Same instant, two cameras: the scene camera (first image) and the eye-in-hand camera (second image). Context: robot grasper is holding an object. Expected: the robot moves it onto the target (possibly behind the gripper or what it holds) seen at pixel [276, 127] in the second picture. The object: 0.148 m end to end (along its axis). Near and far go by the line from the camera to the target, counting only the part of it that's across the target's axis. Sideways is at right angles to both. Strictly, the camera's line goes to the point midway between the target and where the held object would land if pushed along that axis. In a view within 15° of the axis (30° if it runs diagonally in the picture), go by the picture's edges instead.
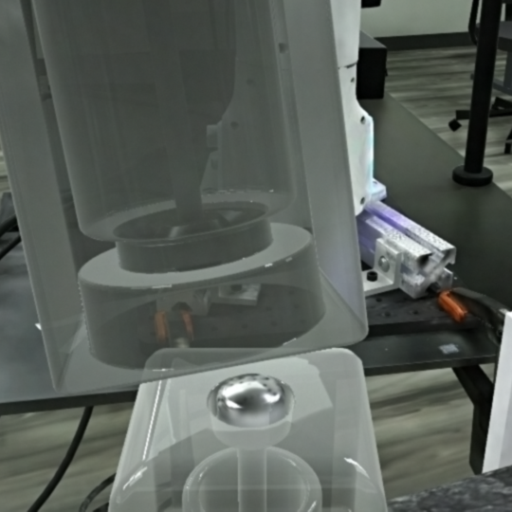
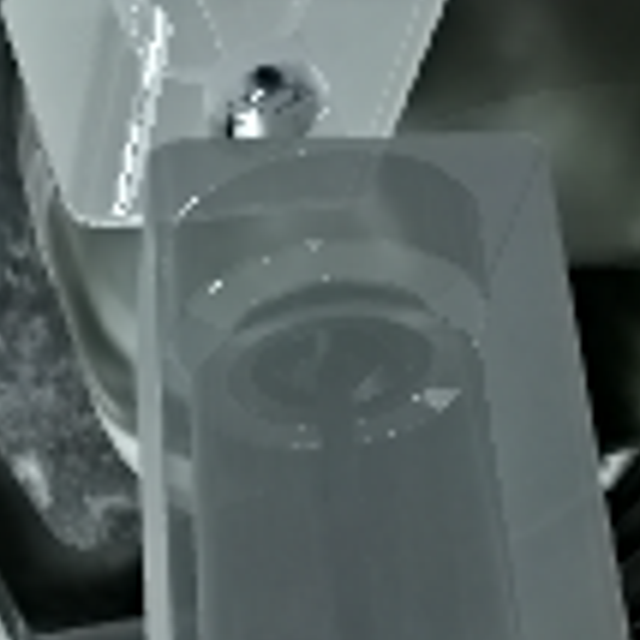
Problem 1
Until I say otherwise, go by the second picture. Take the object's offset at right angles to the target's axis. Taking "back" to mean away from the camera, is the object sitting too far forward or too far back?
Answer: too far back

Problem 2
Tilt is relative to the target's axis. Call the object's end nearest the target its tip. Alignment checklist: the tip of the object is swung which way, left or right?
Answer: right
